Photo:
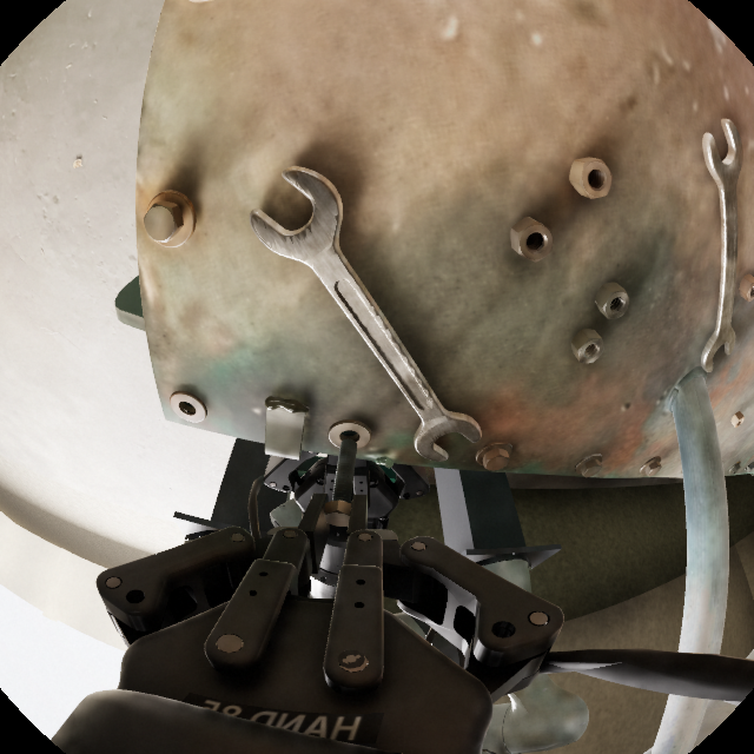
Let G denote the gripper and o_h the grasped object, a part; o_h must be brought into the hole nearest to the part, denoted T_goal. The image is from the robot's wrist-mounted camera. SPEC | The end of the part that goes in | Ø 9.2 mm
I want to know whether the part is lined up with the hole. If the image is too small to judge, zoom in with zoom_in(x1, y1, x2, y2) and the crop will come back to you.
zoom_in(290, 410, 410, 530)
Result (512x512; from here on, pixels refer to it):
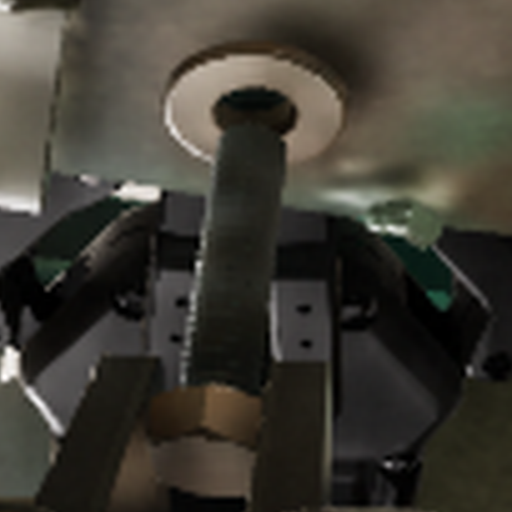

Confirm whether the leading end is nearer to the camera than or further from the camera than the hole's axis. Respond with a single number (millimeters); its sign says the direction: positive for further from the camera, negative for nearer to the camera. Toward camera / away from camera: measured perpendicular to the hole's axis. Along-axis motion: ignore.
1.5

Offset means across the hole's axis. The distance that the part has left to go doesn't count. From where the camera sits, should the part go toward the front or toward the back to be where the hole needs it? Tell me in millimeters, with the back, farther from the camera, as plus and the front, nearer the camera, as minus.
-1.5 mm

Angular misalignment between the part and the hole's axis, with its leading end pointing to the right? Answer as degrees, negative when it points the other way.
3

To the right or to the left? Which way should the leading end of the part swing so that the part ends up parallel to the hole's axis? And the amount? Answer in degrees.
3° left

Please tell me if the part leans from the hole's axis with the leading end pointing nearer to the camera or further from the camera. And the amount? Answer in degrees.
0°

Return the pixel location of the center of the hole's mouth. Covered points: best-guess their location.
[255, 115]

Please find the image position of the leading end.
[252, 142]

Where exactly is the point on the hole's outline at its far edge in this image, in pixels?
[253, 142]

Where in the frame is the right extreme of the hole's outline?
[299, 117]

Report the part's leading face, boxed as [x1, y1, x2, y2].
[217, 119, 288, 165]

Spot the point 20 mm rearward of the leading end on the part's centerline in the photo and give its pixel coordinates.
[235, 271]

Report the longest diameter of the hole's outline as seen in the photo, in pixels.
88

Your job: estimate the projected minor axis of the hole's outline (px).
56

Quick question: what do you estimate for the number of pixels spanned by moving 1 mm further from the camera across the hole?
5.1

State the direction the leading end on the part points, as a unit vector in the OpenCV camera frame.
[0.05, -0.62, 0.78]

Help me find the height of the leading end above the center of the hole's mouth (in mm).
3.3

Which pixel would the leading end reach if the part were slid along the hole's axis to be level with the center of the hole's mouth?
[254, 122]

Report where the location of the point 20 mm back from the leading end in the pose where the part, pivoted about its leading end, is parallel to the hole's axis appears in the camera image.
[245, 272]

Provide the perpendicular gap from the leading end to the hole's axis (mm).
1.5
